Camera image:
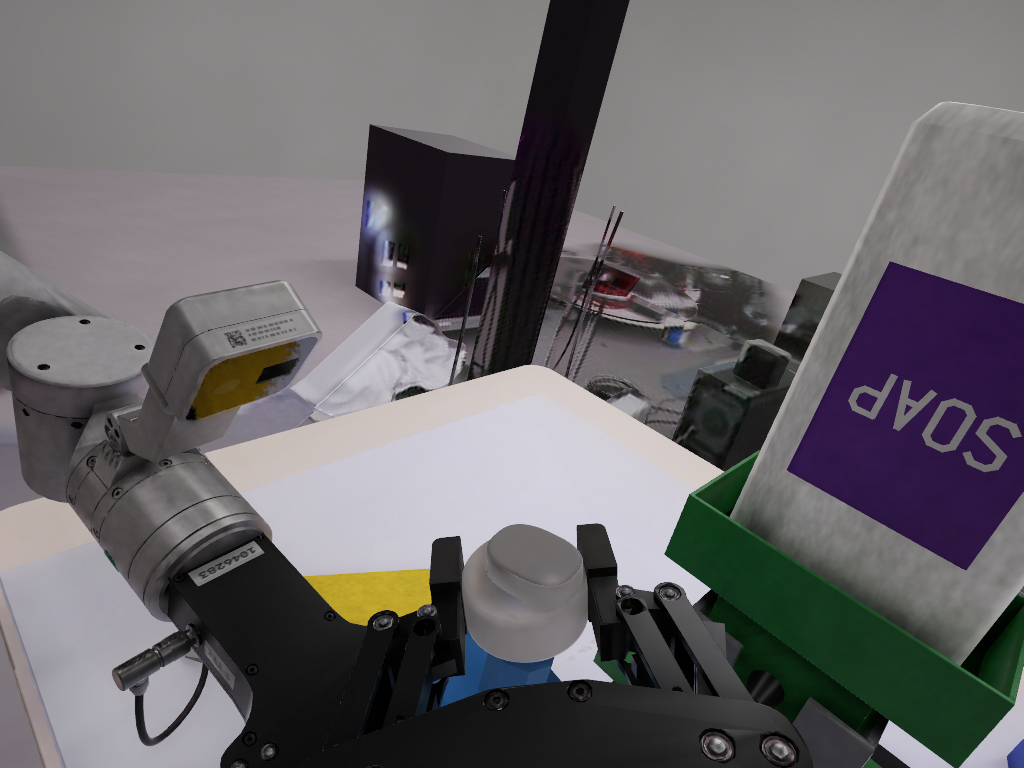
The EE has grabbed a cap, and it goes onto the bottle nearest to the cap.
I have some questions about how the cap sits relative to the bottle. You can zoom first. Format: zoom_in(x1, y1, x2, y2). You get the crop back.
zoom_in(430, 510, 640, 720)
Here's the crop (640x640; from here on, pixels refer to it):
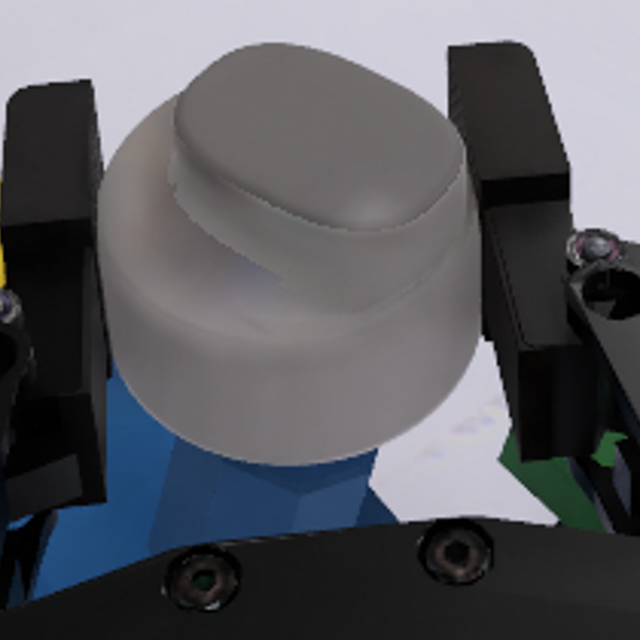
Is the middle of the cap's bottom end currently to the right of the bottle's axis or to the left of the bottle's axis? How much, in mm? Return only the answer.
2.1 mm left
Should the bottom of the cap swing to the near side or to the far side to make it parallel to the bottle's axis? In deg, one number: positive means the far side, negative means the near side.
-5
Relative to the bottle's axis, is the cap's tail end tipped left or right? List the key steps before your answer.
Bottom at [294, 305]
20 mm back along its center line: [281, 138]
If it were straight, that would be at [344, 138]
The difference has a component of 59.8 px left
At about 11.88 px/mm, that's 59.8 / 11.88 = 5.0 mm
Its tail end leans asin(5.0 / 20) = 14° that way, so its bottom points right
So: Left
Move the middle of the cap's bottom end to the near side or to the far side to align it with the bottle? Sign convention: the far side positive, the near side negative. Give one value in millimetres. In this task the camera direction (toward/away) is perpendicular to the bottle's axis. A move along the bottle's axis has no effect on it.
-5.9
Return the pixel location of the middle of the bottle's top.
[290, 402]
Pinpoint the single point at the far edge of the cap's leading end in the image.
[332, 169]
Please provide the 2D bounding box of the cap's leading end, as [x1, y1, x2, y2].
[108, 167, 483, 469]
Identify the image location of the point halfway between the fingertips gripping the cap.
[279, 166]
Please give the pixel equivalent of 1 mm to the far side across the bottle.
9.2
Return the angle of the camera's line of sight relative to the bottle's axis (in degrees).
42
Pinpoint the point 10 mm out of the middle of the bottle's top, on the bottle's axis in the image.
[314, 322]
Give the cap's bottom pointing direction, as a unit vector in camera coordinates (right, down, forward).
[0.07, 0.88, 0.47]
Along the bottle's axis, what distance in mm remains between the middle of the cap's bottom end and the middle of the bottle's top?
5.1 mm
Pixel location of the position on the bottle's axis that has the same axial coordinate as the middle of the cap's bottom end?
[302, 362]
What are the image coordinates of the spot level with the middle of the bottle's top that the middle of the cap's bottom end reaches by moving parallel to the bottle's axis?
[283, 344]
